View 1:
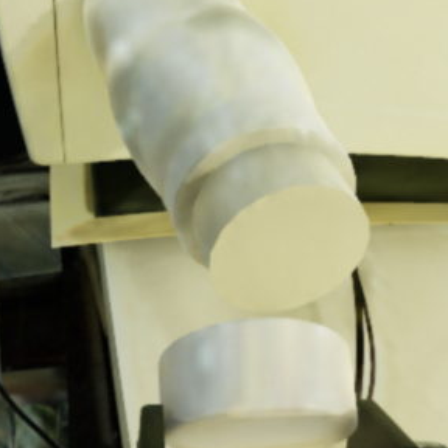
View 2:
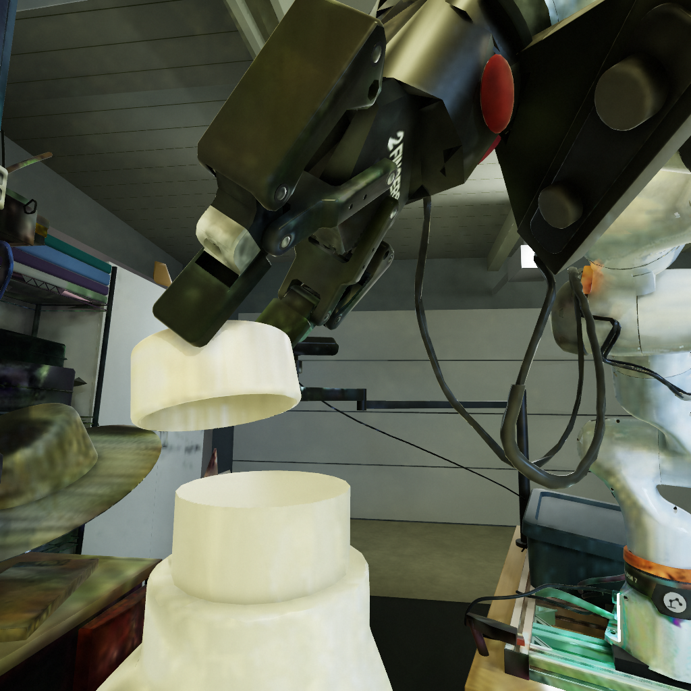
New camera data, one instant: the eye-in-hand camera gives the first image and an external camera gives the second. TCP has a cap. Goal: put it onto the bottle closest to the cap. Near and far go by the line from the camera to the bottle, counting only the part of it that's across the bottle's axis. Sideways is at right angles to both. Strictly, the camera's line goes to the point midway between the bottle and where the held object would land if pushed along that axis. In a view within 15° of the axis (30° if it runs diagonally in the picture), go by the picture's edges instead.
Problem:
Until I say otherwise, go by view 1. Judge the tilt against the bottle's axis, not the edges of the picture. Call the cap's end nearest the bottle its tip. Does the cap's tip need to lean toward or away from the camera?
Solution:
It needs to lean away from the camera.
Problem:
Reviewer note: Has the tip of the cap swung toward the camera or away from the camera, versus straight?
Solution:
The tip has swung 8° toward the camera.
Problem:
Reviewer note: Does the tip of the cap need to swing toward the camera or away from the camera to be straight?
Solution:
The tip needs to swing 8° away from the camera.
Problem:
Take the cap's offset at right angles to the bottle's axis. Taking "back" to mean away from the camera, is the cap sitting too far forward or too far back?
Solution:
too far back
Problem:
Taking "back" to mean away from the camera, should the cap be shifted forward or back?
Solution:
forward
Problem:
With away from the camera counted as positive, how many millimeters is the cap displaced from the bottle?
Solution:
15.2 mm
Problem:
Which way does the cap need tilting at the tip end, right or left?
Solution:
Left
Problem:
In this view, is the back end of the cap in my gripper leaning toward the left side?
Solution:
Yes
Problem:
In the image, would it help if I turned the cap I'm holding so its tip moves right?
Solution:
No
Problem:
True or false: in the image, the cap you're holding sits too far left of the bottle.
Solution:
True
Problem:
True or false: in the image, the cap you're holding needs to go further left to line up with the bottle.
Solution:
False
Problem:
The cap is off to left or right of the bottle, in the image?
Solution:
Left
